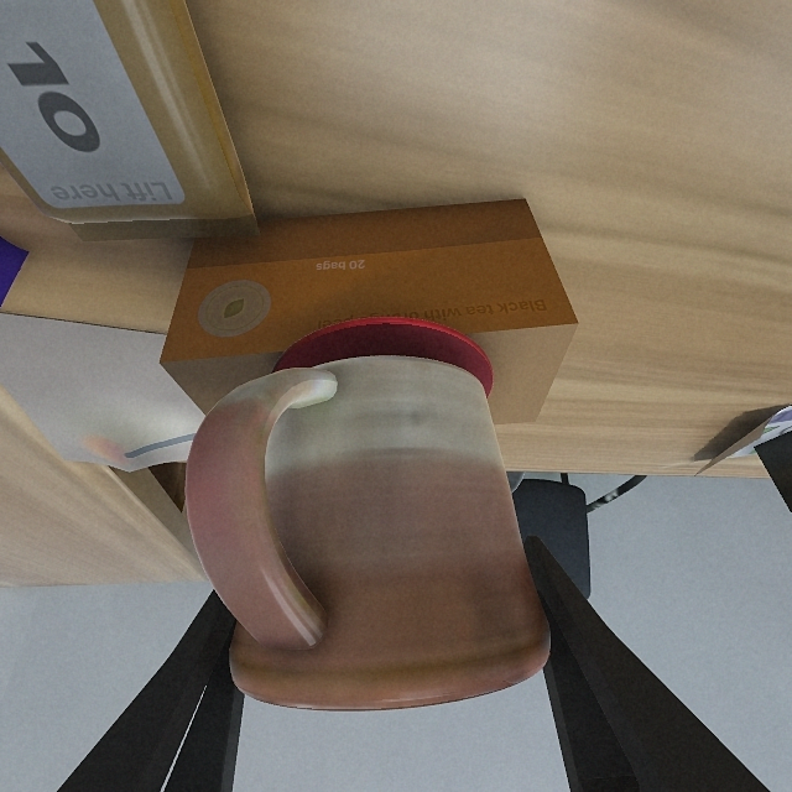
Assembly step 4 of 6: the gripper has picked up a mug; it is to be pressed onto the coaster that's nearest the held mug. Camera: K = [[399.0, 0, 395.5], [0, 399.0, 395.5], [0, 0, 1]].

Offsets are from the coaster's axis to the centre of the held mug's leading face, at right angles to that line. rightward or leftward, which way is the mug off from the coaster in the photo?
leftward
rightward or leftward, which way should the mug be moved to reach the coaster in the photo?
rightward
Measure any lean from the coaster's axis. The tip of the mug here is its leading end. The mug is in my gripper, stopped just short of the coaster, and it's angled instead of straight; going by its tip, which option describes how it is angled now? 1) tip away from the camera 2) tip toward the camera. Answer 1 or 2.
2
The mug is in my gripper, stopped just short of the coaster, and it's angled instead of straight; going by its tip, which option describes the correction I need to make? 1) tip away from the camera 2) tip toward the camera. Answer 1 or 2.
1
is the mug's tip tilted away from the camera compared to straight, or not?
no
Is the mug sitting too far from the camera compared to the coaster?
No
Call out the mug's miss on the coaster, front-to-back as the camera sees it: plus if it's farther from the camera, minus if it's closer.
-14.9 mm
